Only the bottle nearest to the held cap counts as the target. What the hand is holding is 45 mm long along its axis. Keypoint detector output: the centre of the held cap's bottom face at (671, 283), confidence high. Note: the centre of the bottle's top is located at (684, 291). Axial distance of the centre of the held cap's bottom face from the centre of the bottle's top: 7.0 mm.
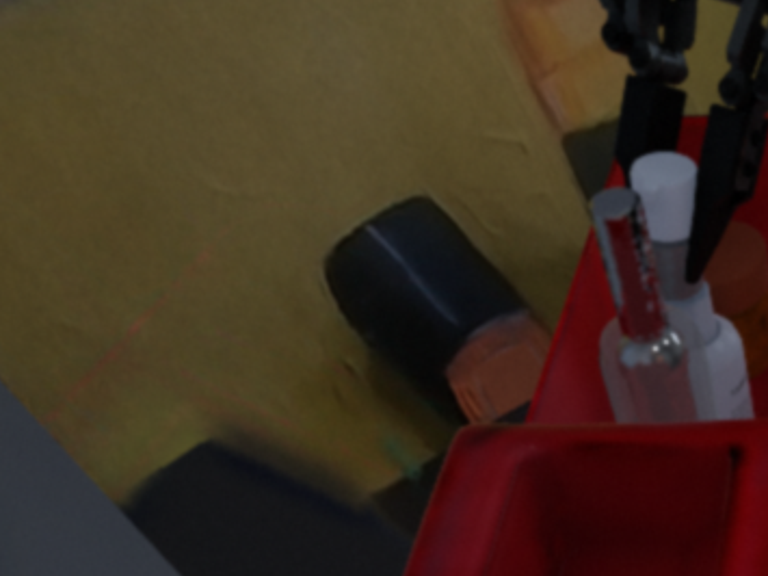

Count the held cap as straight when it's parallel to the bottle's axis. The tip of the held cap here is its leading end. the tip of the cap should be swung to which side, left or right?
right

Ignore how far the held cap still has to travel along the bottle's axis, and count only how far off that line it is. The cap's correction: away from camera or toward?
Away from the camera.

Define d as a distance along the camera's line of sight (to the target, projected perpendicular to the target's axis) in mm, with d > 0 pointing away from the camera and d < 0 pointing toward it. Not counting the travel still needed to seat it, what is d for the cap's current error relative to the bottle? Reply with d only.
-4

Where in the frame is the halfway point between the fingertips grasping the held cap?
(663, 274)

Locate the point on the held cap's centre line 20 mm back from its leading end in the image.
(668, 234)

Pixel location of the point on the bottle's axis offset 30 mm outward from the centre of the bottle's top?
(669, 220)

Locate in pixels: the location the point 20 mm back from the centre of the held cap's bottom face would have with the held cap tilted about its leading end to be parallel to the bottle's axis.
(661, 235)

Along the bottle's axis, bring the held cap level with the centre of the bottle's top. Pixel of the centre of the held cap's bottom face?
(675, 299)
